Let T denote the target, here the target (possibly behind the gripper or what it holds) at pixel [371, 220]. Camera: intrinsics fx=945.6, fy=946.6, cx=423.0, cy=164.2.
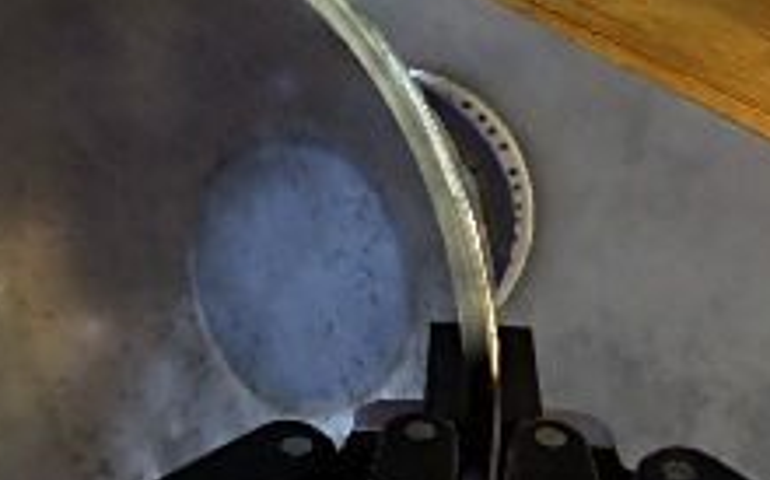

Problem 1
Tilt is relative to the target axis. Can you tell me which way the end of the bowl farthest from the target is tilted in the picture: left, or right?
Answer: Left
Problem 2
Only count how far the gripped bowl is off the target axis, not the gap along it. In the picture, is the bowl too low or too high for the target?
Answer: It's too low in the picture.
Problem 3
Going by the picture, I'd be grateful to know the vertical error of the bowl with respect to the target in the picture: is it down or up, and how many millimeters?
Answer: Down, 9.2 mm
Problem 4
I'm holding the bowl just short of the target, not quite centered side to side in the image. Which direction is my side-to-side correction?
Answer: Rightward.
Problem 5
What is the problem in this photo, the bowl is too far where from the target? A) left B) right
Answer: A
